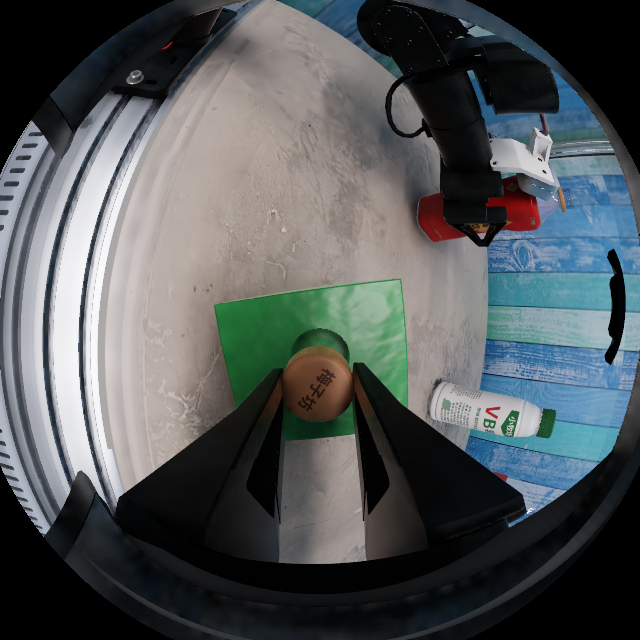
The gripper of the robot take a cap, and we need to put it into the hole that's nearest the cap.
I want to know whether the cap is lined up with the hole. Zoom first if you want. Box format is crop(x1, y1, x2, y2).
crop(220, 290, 370, 440)
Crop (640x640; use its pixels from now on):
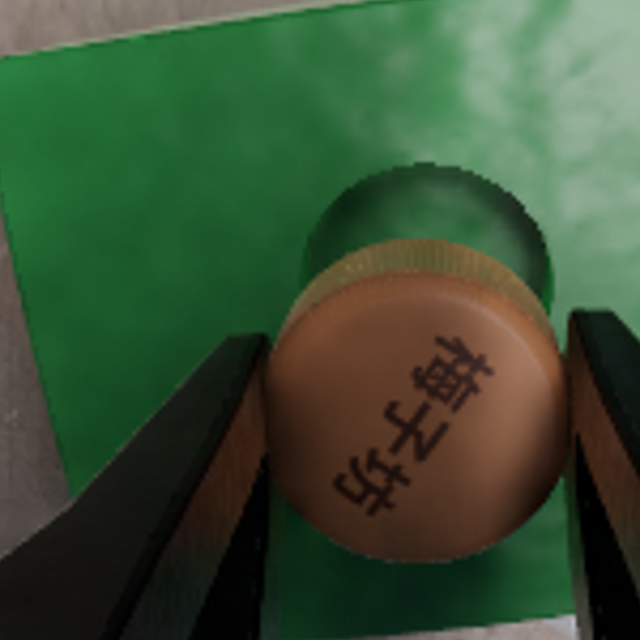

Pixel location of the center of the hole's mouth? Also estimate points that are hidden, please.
[425, 289]

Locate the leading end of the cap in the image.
[417, 377]

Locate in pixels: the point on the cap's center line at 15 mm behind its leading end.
[415, 430]

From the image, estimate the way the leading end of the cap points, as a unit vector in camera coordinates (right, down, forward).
[0.01, -0.09, 1.00]

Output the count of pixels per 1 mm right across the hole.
7.9

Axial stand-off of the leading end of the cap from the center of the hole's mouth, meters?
0.0238 m

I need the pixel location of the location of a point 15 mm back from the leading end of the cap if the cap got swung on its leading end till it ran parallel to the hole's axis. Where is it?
[414, 439]

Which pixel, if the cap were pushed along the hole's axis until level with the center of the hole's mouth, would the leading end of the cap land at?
[421, 306]

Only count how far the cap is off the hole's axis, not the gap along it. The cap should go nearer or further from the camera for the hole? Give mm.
Nearer, 2.3 mm.

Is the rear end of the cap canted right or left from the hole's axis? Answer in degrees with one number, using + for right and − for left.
0

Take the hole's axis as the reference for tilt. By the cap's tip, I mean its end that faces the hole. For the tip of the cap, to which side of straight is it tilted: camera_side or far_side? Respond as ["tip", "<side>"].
["tip", "far_side"]
